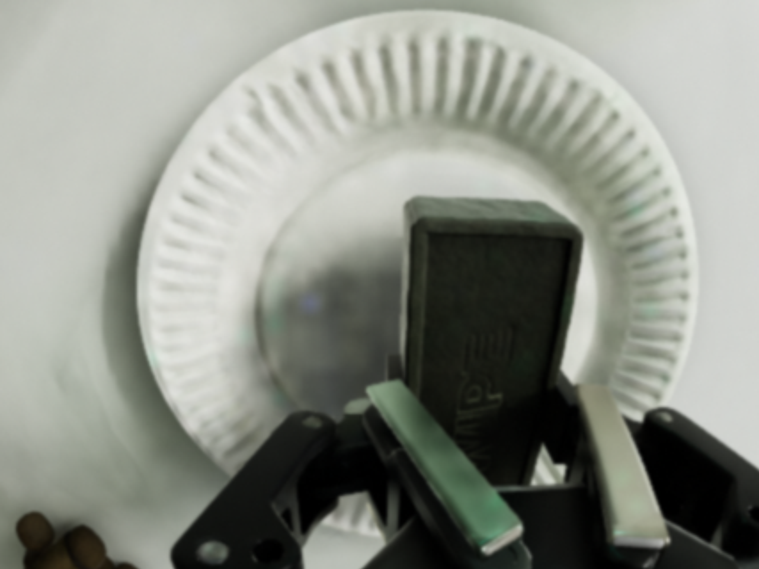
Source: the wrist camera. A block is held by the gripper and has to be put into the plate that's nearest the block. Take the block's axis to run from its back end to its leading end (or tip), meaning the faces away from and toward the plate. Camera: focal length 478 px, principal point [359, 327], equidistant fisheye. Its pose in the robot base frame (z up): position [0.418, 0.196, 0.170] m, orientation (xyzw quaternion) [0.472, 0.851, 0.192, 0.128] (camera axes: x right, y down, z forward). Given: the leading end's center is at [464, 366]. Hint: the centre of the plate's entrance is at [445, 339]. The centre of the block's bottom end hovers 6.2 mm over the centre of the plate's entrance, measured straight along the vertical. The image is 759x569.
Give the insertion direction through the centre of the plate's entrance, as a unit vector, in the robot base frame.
[0.00, 0.00, -1.00]
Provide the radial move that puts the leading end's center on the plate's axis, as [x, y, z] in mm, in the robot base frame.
[-3.0, -10.0, 0.0]
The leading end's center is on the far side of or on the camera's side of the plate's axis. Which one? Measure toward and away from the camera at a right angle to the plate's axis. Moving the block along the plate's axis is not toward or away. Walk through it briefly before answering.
Leading end at [464, 366], plate at [445, 339]
Gap along the axis ≈ 6.2 mm
Pushed straight in, it lands at [462, 357]
Its miss has a component of 22.0 px away from the camera
Scale that way ≈ 2.28 px/mm
Offset = 22.0 / 2.28 = 9.6 mm
=> far side
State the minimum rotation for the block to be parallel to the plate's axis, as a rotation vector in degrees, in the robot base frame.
[0, 0, 0]
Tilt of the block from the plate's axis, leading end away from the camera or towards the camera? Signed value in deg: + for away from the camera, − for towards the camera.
0
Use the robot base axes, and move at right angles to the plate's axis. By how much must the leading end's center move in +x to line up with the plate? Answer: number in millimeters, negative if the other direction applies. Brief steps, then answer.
Move right ≈ -4.1 mm, along [-0.77, 0.64, 0.00]
Move away from the camera ≈ -9.6 mm, along [0.64, 0.77, 0.00]
x: -4.1 × -0.77 + -9.6 × 0.64 = -3.0 mm
=> -3.0
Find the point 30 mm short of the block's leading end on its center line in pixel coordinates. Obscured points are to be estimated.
[478, 414]
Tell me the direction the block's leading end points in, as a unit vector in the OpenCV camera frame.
[0.04, -0.45, 0.89]
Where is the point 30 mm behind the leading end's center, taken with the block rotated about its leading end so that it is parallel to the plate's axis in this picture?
[478, 414]
